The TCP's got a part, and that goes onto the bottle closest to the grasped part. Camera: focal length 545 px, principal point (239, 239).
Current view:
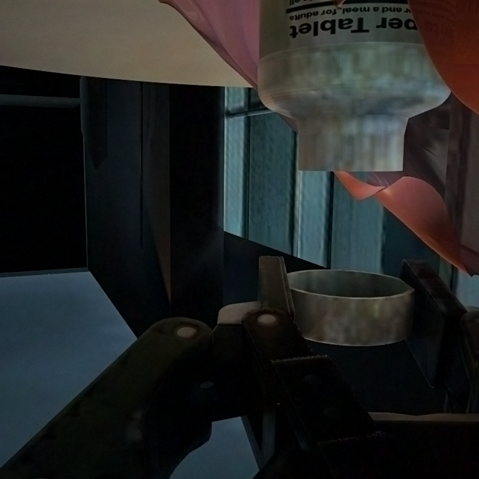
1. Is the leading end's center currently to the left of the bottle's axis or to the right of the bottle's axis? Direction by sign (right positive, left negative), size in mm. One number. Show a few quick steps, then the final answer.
Leading end at (345, 282), bottle at (349, 170)
Gap along the axis ≈ 32.5 mm
Pushed straight on, it lands at (348, 171)
Its miss has a component of 1.0 px left
Scale that way ≈ 3.47 px/mm
Offset = 1.0 / 3.47 = 0.3 mm
Answer: -0.3
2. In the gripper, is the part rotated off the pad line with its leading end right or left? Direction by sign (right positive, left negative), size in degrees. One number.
0
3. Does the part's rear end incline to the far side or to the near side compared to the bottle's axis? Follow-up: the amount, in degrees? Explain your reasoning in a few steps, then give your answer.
Leading end at (345, 282)
10 mm back along its center line: (343, 315)
If it were straight, that would be at (344, 315)
The difference has a component of 0.1 px to the near side
At about 0.94 px/mm, that's 0.1 / 0.94 = 0.1 mm
Its rear end leans asin(0.1 / 10) = 1° that way, so its leading end points to the far side
Answer: near side, 1 degree
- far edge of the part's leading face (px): (345, 269)
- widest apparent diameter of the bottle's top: 103 px
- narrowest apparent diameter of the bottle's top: 2 px
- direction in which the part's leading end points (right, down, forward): [0.02, -0.99, -0.14]
